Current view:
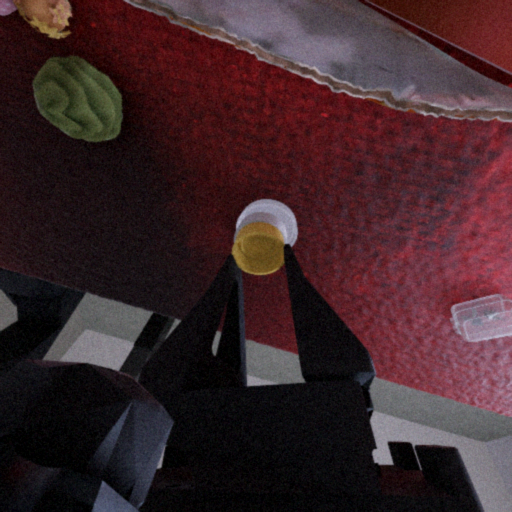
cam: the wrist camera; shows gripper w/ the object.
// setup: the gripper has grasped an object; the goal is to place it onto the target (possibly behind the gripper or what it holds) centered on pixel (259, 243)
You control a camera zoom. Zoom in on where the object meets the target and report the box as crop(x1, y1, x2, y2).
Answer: crop(220, 190, 320, 290)
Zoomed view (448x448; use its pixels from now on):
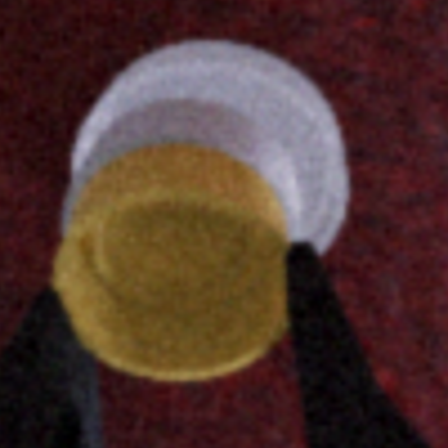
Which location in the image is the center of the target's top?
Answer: (178, 240)
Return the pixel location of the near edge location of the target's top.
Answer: (202, 138)
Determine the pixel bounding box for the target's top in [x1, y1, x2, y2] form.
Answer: [61, 135, 298, 332]
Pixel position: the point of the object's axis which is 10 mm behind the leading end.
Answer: (176, 277)
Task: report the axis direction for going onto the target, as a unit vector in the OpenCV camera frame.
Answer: [0.15, -0.61, 0.77]
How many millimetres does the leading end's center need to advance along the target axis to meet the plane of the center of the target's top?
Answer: 4.8 mm
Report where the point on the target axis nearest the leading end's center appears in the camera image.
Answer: (173, 260)
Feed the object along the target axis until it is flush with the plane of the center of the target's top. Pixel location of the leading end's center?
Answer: (183, 213)
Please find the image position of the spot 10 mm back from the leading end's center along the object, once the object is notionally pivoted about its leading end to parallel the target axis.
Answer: (168, 275)
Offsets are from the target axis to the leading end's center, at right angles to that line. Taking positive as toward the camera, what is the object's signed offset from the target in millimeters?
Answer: +5.0 mm
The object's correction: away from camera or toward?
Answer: Away from the camera.
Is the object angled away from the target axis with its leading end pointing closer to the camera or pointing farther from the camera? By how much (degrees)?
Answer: 0 deg
